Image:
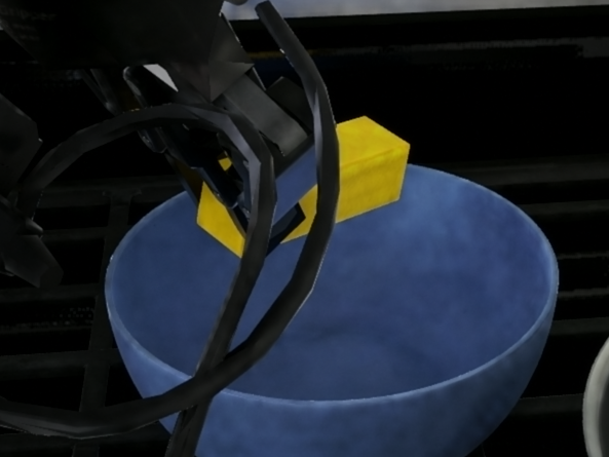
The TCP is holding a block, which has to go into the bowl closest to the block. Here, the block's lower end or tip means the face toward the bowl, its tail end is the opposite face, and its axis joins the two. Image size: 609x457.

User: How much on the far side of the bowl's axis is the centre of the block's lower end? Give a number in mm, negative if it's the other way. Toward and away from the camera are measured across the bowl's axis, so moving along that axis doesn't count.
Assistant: 9.1
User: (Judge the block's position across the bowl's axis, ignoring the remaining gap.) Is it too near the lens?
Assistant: No
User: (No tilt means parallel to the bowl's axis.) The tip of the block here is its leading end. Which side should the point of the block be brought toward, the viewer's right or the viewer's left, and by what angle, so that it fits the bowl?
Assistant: The viewer's right, 10°
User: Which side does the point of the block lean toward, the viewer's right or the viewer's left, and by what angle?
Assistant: The viewer's left, 10°
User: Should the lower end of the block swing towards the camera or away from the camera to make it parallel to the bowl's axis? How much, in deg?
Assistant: 1 deg towards
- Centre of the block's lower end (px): (301, 211)
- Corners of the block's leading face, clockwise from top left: (195, 223), (354, 169), (399, 200), (240, 259)
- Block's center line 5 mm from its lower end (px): (303, 200)
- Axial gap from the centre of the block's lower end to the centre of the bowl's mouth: 18.4 mm
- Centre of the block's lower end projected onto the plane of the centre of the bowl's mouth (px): (302, 253)
